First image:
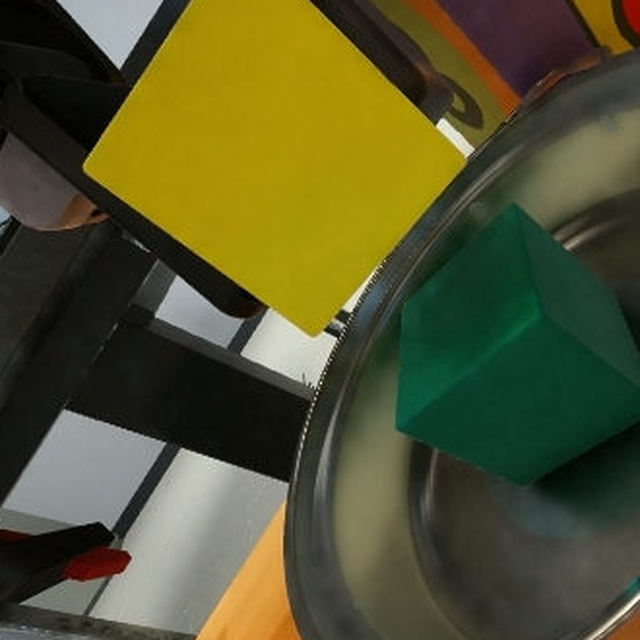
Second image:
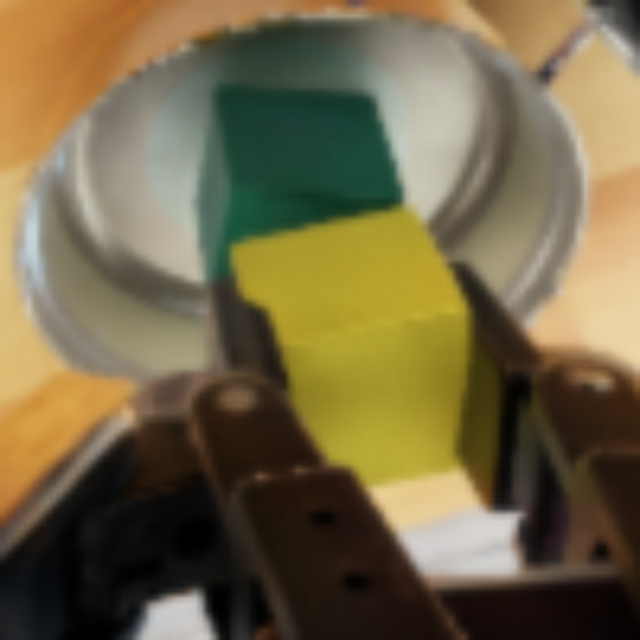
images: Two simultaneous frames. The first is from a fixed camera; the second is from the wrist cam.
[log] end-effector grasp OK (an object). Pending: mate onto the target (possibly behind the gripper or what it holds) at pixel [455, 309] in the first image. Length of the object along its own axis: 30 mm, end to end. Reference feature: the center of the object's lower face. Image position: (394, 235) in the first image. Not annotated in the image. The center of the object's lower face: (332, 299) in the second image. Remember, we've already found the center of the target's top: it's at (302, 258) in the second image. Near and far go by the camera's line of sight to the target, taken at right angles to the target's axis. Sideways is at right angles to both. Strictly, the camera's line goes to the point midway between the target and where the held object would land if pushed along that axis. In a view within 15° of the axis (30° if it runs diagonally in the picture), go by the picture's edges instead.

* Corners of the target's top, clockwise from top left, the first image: (400, 306), (512, 197), (542, 314), (391, 432)
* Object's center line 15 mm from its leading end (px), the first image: (307, 160)
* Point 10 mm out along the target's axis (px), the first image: (403, 275)
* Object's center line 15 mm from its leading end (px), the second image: (351, 353)
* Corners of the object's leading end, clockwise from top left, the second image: (228, 243), (413, 202), (427, 350), (259, 386)
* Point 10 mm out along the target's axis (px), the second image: (310, 300)
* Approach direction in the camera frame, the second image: [-0.06, -0.74, 0.67]
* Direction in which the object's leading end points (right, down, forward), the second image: [-0.07, -0.56, 0.83]
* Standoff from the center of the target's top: 14 mm
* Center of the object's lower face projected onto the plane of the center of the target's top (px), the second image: (319, 241)
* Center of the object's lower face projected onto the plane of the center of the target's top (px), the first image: (462, 284)
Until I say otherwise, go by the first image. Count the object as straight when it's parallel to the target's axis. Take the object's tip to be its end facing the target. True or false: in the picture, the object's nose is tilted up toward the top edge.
False
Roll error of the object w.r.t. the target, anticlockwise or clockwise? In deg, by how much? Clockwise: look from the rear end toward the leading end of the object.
17° anticlockwise
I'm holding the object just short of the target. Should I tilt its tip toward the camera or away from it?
Away from the camera.
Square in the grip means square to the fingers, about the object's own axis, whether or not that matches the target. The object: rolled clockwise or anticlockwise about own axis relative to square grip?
Anticlockwise
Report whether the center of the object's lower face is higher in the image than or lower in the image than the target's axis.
Higher
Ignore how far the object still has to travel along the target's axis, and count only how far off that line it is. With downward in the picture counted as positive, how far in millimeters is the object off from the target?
-4 mm
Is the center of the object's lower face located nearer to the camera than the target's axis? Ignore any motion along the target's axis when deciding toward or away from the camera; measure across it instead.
No
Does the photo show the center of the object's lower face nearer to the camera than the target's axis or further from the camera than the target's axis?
Further
